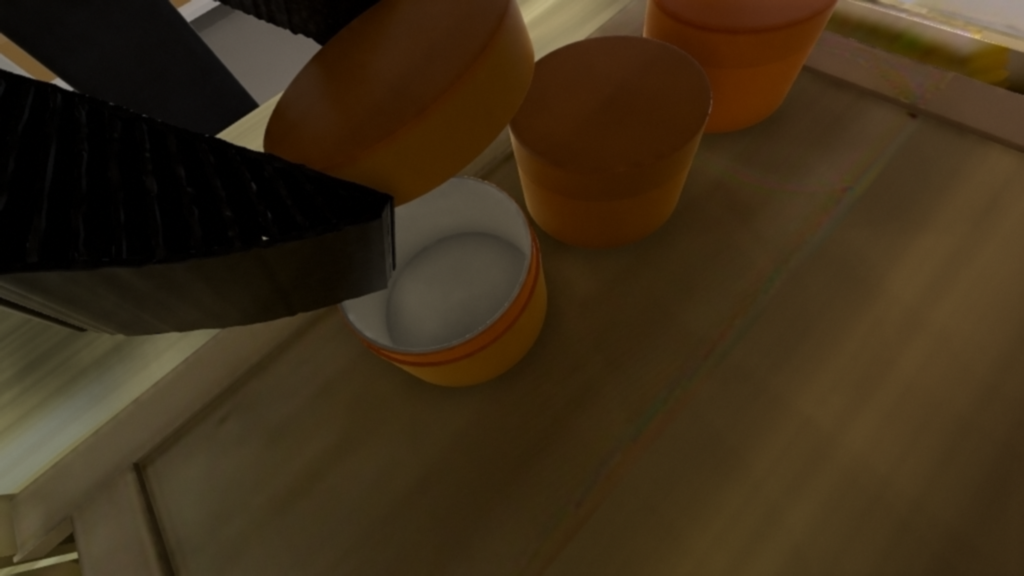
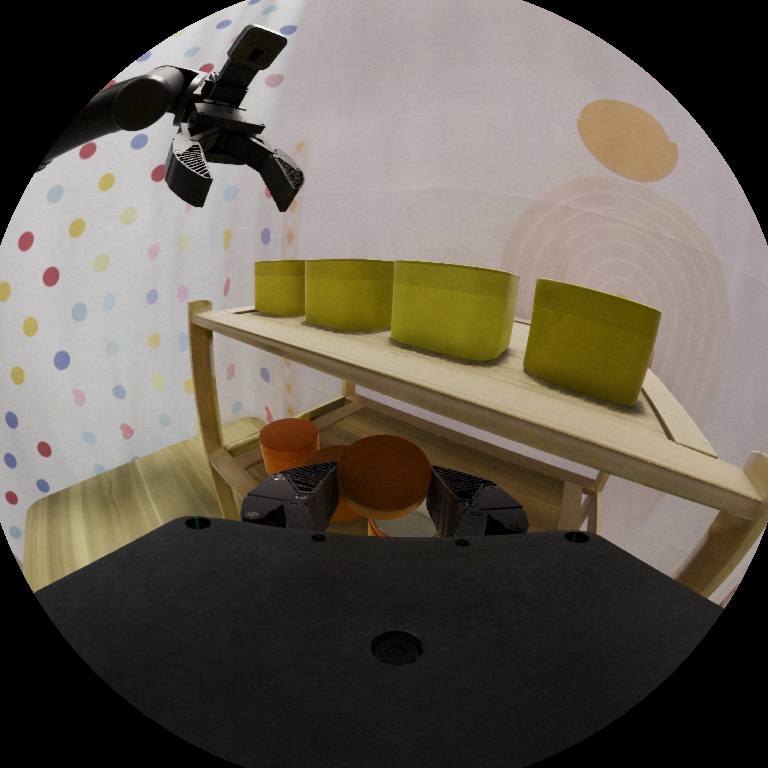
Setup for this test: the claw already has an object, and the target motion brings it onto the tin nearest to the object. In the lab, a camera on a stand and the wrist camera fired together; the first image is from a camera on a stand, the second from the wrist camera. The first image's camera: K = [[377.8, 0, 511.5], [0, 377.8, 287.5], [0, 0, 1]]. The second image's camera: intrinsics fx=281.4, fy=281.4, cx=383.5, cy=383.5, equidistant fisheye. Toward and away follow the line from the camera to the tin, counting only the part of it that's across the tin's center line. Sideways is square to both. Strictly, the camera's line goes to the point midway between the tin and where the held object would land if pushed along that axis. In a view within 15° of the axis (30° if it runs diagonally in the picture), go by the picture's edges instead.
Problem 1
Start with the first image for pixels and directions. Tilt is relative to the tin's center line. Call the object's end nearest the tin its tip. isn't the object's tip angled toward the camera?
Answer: yes
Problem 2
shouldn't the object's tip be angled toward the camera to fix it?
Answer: no
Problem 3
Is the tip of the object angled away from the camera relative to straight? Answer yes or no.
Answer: no
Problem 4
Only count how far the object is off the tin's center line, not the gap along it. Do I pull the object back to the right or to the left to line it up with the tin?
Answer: left
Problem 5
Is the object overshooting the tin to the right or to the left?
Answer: right
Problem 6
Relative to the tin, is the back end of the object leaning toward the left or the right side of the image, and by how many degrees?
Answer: Toward the left side, 11 degrees
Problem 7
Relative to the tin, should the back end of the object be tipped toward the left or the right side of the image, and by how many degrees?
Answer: Toward the right side, 11 degrees
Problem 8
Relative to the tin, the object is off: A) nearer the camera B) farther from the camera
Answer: B
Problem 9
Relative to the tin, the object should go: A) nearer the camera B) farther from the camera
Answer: A
